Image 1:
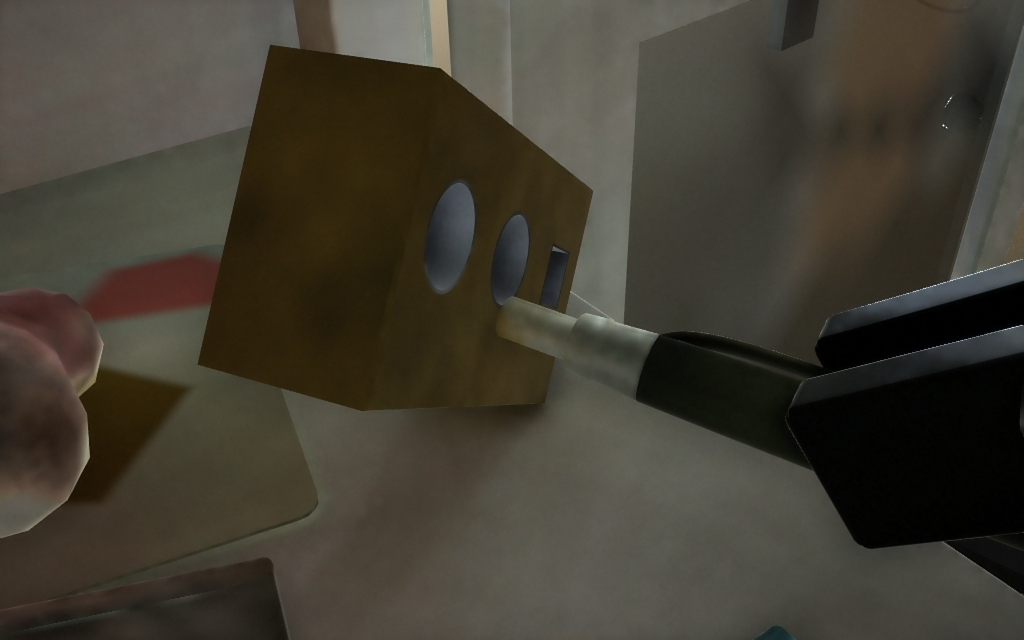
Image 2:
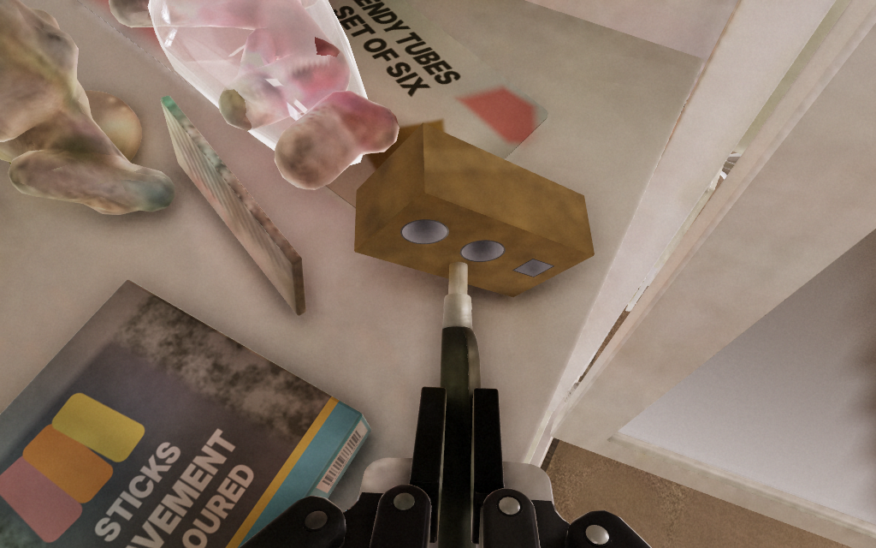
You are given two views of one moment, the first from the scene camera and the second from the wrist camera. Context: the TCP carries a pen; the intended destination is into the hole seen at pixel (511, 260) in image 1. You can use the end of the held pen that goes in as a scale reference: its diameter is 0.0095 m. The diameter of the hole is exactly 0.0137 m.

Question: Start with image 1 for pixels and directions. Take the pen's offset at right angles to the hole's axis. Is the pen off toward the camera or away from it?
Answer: toward

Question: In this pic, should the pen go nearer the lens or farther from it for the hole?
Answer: Farther

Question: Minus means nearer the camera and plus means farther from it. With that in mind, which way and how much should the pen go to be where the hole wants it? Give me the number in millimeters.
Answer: +4.0 mm

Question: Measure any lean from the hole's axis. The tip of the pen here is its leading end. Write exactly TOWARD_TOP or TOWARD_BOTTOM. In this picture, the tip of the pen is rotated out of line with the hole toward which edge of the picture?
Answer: TOWARD_TOP

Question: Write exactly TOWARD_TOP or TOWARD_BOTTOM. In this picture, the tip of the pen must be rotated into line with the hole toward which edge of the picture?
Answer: TOWARD_BOTTOM

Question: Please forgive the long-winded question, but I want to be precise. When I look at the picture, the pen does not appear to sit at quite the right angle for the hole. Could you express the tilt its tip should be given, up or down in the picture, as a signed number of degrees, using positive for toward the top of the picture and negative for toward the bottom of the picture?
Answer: -7°

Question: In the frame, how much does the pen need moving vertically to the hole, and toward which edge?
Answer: 8.1 mm, toward the top edge
